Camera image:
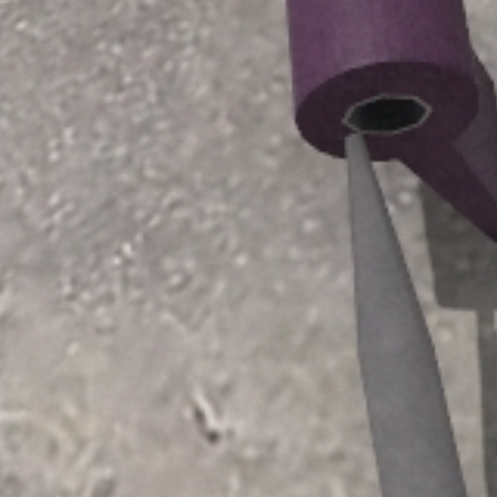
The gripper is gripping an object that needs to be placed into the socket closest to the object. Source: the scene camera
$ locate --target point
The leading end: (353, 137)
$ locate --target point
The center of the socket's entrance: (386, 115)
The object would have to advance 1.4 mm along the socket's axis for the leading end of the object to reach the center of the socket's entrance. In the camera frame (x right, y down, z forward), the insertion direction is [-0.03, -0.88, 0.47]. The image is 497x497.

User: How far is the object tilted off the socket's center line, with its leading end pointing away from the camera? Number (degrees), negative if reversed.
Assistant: -9
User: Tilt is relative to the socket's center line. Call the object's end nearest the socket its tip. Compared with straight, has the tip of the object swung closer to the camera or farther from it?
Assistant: closer
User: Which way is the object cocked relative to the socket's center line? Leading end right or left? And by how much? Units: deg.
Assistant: 4° left
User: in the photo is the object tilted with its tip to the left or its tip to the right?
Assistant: left
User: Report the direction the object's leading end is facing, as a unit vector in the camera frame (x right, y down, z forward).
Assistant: [-0.13, -0.93, 0.34]
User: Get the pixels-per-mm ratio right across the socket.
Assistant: 9.0
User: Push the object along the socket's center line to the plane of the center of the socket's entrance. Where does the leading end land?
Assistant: (352, 126)
